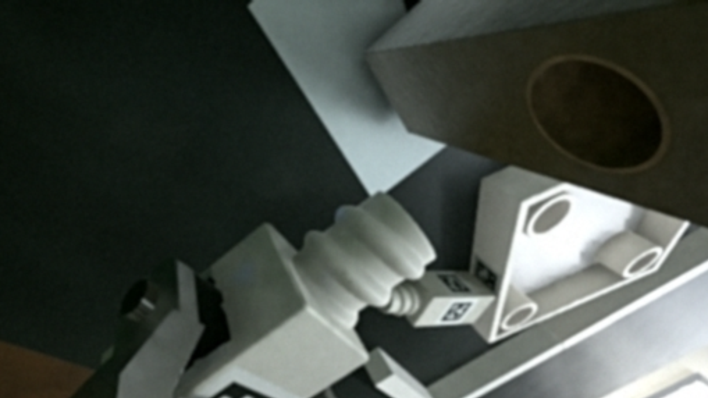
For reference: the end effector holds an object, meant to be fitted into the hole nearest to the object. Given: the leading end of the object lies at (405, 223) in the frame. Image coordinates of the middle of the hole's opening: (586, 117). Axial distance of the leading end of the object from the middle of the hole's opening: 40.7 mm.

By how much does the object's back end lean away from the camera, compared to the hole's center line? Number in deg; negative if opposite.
-1
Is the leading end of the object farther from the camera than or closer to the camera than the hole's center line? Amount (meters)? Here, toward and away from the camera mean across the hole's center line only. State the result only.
0.003 m closer
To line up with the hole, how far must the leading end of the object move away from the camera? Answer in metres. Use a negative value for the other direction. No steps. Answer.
0.003
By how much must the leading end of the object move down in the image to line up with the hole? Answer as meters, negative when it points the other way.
0.004
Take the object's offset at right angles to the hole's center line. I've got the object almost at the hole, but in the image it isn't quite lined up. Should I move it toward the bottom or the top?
bottom
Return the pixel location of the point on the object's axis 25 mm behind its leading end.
(318, 286)
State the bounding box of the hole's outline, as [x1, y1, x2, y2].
[530, 59, 662, 168]
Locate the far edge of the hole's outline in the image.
(552, 140)
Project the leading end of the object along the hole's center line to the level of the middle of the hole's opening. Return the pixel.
(578, 97)
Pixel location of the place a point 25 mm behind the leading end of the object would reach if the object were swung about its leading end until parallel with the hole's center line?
(319, 286)
